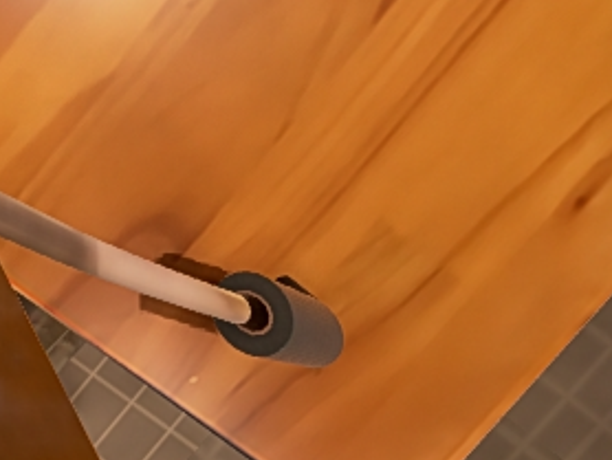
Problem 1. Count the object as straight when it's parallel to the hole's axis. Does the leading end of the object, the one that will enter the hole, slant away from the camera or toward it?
toward

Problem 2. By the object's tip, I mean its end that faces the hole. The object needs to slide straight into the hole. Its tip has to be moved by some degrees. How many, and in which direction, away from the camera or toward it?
4 degrees, away from the camera.

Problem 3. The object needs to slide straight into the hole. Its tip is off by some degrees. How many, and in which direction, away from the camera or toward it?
4 degrees, toward the camera.

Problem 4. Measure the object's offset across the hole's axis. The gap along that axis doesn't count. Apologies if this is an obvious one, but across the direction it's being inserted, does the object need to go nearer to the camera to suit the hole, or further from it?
further
